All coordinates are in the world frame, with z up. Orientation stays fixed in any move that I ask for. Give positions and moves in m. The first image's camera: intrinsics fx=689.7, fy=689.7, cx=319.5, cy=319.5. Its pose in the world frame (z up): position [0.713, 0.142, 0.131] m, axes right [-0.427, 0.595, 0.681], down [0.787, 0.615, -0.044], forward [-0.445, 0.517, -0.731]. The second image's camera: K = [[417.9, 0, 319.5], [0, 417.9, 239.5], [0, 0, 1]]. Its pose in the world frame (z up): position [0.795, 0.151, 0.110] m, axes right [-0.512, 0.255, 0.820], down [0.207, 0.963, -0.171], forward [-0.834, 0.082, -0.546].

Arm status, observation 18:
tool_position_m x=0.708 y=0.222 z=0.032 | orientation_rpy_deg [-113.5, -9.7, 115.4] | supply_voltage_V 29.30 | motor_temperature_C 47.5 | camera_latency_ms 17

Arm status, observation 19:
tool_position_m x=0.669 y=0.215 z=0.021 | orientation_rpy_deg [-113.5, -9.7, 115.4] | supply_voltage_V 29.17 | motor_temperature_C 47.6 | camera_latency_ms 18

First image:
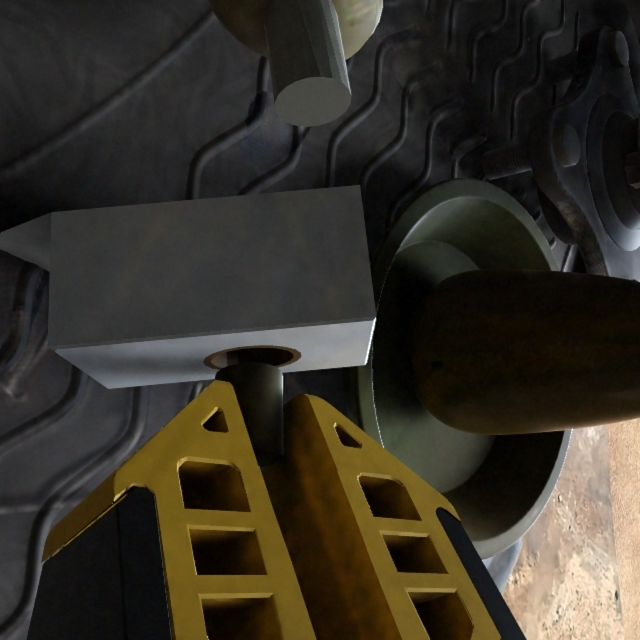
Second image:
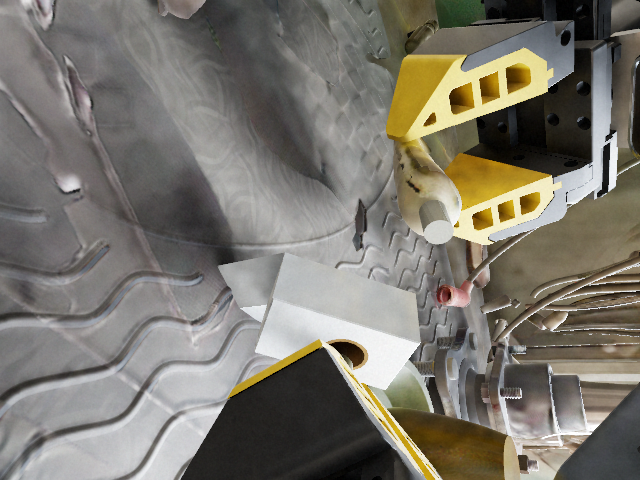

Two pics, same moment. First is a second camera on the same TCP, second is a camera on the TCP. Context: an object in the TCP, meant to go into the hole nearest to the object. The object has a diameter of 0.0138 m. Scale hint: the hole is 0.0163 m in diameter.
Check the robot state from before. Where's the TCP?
x=0.669 y=0.215 z=0.021
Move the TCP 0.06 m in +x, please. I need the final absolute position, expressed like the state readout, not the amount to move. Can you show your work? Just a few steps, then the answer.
Now at x=0.669 y=0.215 z=0.021
Move by x=0.060 y=0.000 z=0.000
x: 0.669 + 0.060 = 0.729
y: 0.215 + 0.000 = 0.215
z: 0.021 + 0.000 = 0.021
So: x=0.729 y=0.215 z=0.021
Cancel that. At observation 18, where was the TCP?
x=0.708 y=0.222 z=0.032
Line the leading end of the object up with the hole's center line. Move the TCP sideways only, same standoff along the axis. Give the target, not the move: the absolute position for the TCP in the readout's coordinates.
x=0.669 y=0.212 z=0.025
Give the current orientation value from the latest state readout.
[-113.5, -9.7, 115.4]
